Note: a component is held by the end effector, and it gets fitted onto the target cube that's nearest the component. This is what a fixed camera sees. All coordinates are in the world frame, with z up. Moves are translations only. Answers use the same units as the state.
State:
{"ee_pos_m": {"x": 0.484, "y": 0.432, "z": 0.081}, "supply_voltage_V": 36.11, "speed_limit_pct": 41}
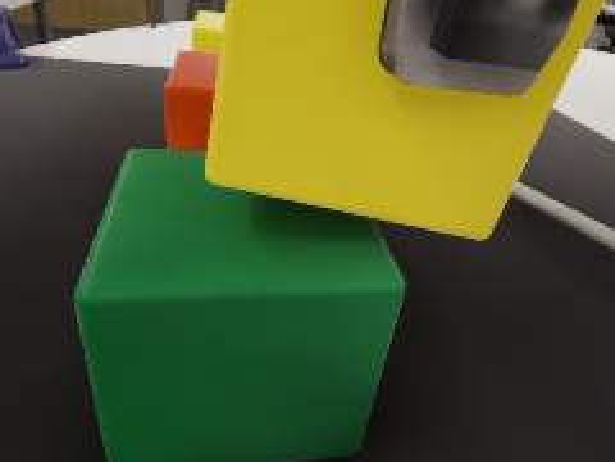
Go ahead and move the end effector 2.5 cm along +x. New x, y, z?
{"x": 0.509, "y": 0.432, "z": 0.081}
